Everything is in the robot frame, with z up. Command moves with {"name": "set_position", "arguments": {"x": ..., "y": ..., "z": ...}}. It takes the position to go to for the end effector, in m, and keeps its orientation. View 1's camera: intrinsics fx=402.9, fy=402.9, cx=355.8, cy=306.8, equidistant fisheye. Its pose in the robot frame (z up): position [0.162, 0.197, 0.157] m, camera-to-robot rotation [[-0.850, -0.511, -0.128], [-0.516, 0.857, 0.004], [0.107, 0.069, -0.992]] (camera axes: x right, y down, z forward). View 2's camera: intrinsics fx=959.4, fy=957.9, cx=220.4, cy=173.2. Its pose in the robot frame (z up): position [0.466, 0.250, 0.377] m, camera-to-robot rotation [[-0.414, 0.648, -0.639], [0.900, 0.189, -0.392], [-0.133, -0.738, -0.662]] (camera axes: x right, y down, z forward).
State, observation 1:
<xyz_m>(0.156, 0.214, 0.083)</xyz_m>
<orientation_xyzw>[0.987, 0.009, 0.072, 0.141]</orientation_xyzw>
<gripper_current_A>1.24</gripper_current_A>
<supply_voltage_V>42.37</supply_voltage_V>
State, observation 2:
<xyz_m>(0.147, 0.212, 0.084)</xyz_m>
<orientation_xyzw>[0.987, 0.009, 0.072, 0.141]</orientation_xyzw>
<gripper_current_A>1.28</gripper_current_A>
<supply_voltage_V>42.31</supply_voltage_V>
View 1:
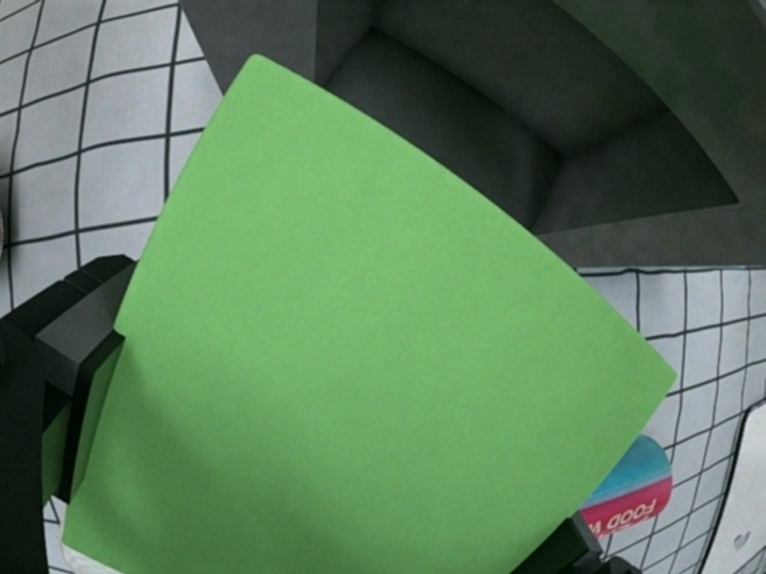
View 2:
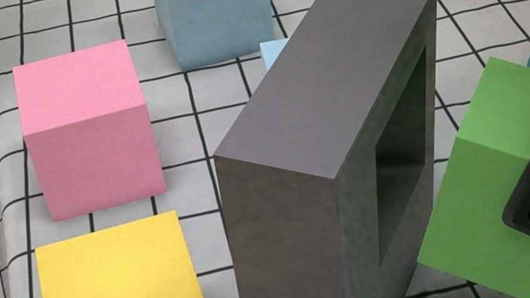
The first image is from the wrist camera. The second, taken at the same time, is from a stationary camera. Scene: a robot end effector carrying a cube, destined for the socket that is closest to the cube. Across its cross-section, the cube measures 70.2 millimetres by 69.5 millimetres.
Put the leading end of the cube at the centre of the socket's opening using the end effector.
{"name": "set_position", "arguments": {"x": 0.152, "y": 0.190, "z": 0.083}}
